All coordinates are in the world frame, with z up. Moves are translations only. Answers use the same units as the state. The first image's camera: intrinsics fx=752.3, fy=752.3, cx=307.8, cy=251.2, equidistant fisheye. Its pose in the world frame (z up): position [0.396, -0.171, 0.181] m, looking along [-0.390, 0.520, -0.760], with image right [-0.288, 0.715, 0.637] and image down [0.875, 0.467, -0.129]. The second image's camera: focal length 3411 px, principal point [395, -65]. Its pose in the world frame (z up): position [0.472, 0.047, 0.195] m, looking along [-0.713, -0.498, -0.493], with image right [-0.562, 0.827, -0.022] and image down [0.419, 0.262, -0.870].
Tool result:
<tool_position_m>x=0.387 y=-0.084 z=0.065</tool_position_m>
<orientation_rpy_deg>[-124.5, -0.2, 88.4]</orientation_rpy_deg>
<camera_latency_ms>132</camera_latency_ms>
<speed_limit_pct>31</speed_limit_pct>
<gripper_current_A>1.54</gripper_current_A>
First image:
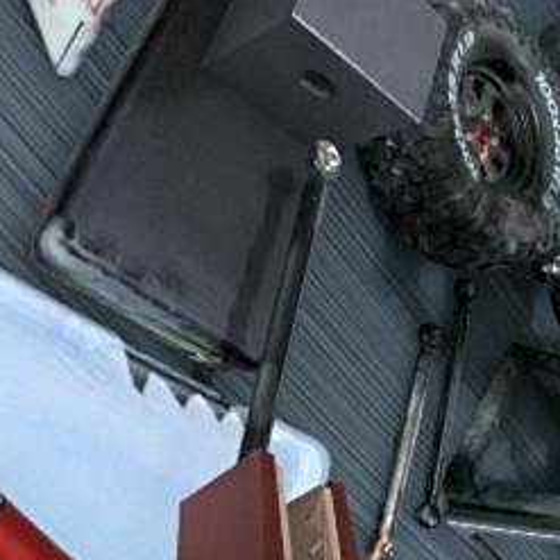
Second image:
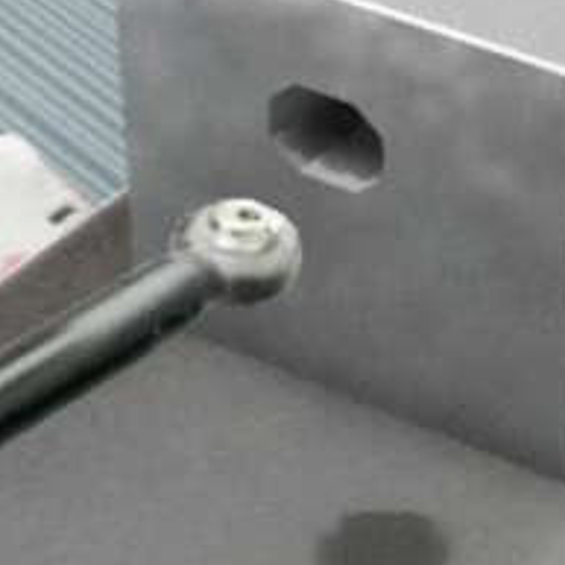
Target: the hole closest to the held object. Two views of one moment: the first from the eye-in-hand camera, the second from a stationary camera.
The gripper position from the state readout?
x=0.387 y=-0.084 z=0.065
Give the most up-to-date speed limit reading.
31%
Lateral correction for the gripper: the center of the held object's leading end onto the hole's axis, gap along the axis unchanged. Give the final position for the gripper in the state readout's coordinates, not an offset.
x=0.387 y=-0.090 z=0.062
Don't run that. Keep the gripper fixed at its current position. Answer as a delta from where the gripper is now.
x=0.000 y=0.000 z=0.000
